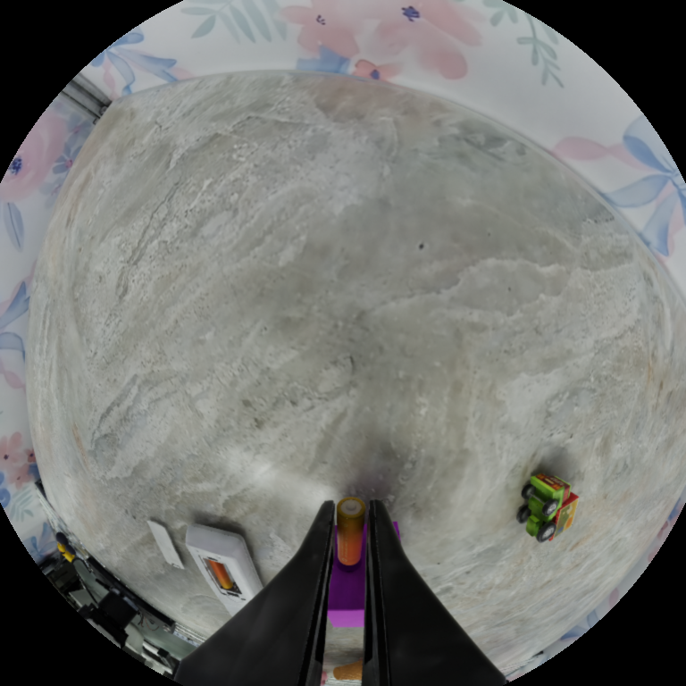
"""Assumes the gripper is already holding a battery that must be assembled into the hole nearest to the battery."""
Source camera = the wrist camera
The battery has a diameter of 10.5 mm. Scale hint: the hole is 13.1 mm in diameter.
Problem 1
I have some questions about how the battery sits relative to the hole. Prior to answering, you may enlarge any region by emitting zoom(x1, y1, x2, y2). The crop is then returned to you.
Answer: zoom(280, 500, 390, 610)
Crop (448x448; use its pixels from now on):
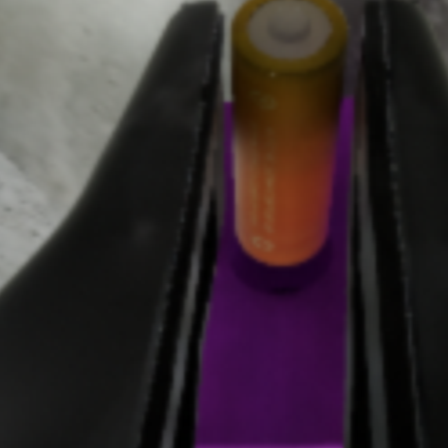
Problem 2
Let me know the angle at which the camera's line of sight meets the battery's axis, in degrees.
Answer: 26 degrees
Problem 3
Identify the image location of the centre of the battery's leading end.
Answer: x=281, y=231
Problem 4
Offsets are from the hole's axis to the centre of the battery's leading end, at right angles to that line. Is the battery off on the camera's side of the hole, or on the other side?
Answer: the camera's side
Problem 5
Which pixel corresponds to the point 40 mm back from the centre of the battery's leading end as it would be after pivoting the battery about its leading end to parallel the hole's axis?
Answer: x=259, y=40
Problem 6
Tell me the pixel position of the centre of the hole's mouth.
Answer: x=280, y=250
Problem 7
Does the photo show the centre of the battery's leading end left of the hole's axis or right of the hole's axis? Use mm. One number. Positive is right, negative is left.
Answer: 0.5
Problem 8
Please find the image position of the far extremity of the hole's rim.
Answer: x=275, y=209
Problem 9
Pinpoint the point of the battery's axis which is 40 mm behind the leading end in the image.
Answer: x=288, y=46
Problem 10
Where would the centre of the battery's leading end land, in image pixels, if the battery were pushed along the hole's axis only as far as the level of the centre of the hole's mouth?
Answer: x=285, y=264
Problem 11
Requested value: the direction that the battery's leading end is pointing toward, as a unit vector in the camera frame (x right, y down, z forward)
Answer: [0.00, 0.96, 0.29]
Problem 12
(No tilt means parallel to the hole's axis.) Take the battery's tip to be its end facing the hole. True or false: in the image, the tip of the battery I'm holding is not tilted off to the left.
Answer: False
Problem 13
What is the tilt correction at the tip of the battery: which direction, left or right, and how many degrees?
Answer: Right, 4°
